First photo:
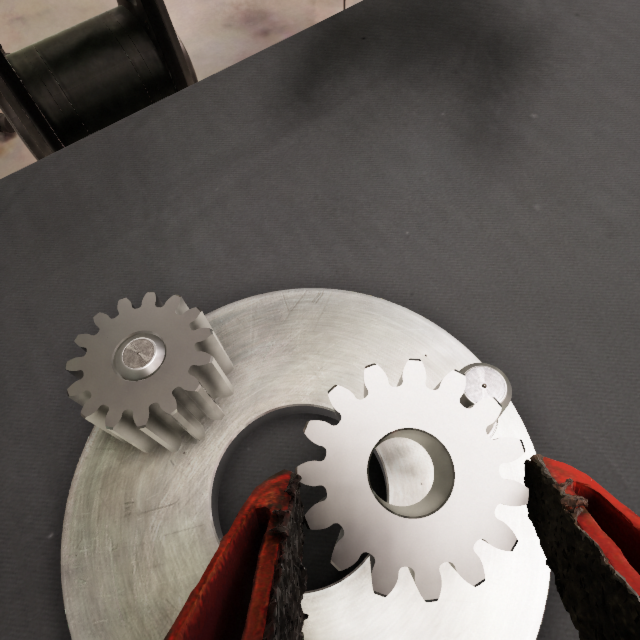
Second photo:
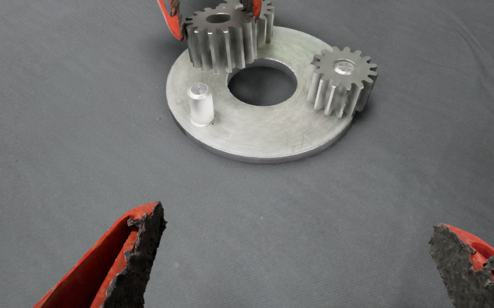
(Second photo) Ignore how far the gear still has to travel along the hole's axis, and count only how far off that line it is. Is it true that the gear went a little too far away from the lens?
No
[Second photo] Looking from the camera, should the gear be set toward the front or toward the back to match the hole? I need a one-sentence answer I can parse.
It should be set toward the back.
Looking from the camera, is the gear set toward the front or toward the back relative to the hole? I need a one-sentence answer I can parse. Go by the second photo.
It is set toward the front.
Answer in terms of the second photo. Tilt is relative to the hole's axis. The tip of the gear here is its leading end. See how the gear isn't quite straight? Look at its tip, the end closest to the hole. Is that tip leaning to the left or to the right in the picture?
Right
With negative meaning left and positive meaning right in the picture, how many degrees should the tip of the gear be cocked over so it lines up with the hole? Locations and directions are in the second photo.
-4°
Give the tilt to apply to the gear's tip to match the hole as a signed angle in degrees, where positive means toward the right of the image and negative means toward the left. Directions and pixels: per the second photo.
-4°
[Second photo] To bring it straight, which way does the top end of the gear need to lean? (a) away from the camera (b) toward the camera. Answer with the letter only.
b
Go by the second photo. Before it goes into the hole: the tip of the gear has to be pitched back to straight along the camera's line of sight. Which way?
Away from the lens
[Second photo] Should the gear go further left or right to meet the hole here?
right
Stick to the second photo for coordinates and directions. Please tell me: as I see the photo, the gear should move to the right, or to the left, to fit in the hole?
To the right
